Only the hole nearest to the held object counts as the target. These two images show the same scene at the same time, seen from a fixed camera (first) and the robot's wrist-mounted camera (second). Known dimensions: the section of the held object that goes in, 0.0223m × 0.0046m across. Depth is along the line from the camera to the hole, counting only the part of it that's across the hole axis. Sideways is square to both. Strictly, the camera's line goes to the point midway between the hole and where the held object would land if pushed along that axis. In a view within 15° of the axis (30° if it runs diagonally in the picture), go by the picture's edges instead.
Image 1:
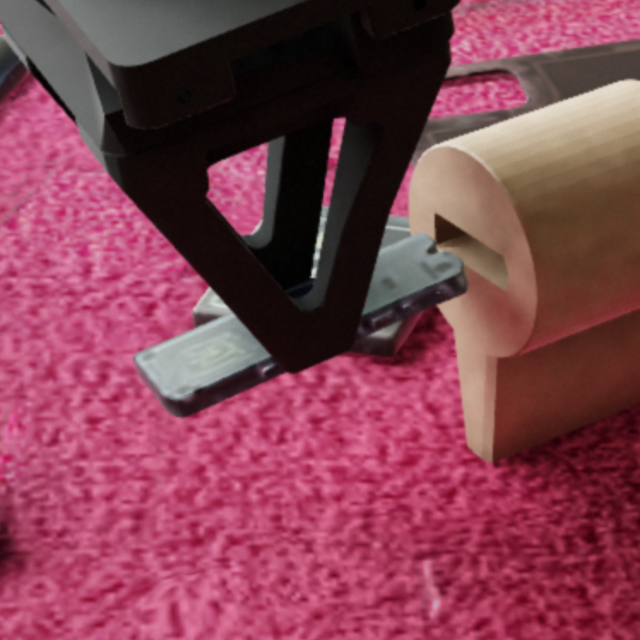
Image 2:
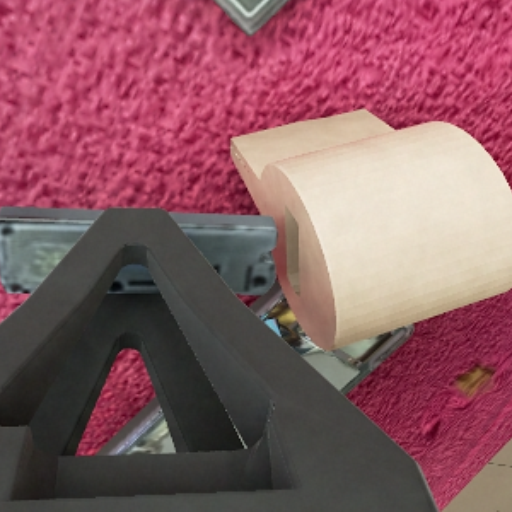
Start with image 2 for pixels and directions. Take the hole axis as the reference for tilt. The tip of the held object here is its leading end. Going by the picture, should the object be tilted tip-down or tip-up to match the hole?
tip-up
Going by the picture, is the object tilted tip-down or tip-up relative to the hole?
tip-down
